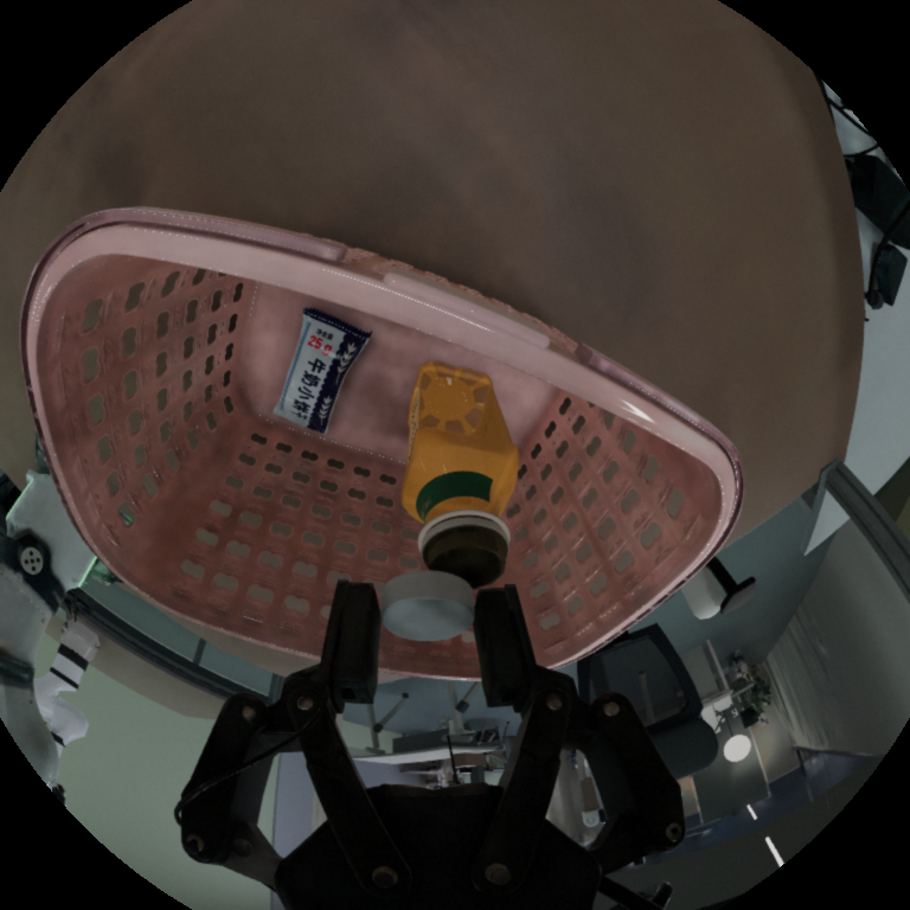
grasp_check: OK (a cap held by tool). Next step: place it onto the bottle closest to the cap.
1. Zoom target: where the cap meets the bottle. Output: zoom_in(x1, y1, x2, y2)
zoom_in(290, 420, 550, 680)
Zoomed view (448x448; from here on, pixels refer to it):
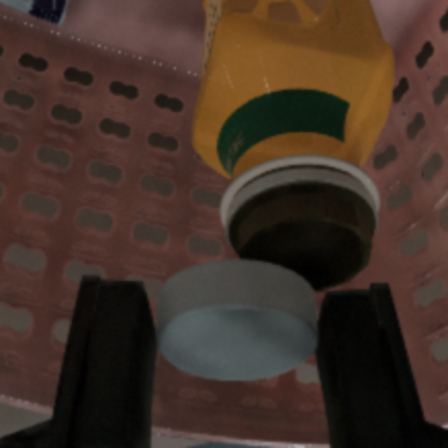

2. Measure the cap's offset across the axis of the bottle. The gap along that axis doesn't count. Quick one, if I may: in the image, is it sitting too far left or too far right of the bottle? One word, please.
left

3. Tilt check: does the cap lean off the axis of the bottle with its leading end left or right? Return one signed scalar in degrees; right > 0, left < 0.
-1
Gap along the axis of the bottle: 9 mm
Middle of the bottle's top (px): (305,259)
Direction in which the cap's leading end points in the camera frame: [-0.07, -0.58, 0.81]

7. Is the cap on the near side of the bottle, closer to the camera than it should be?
No

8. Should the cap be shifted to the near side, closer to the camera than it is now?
Yes
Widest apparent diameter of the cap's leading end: 159 px
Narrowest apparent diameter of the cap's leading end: 83 px
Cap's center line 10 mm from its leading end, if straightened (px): (236,339)
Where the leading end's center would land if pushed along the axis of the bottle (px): (236,275)
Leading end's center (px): (236,304)

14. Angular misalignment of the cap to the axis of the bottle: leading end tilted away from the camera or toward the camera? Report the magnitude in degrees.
Away, 1°
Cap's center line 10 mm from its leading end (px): (237,339)
